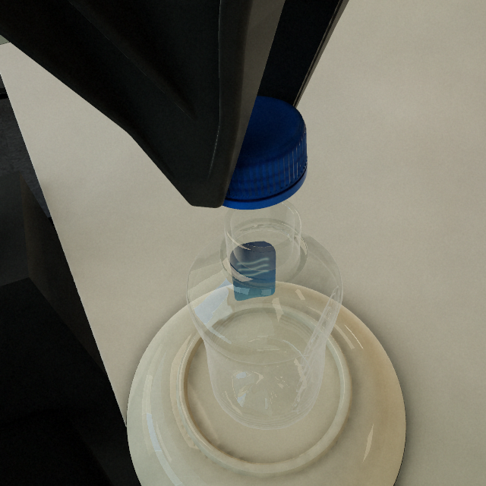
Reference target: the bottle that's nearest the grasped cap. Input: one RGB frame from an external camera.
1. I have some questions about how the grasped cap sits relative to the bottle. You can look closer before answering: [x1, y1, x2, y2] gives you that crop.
[150, 110, 360, 320]
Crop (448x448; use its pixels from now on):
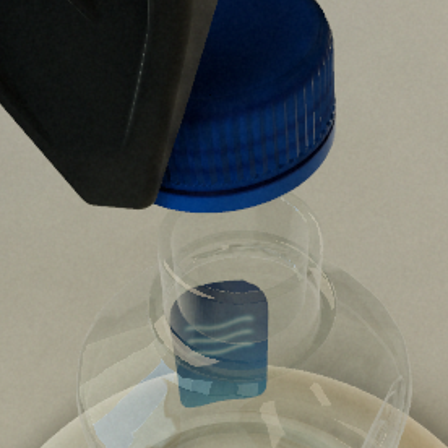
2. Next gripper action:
Swing the grasped cap's rear end 4° right and 2° towards the camera, pivoting on its leading end. Shift the grasped cap 2.6 mm right and 1.2 mm away from the camera. Then push it straight on.
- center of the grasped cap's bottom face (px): (218, 132)
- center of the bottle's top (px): (239, 237)
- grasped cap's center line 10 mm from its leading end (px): (211, 73)
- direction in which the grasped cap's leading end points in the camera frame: [0.12, 0.66, 0.75]
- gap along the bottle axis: 23.0 mm
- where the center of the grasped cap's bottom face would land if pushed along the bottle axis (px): (223, 243)
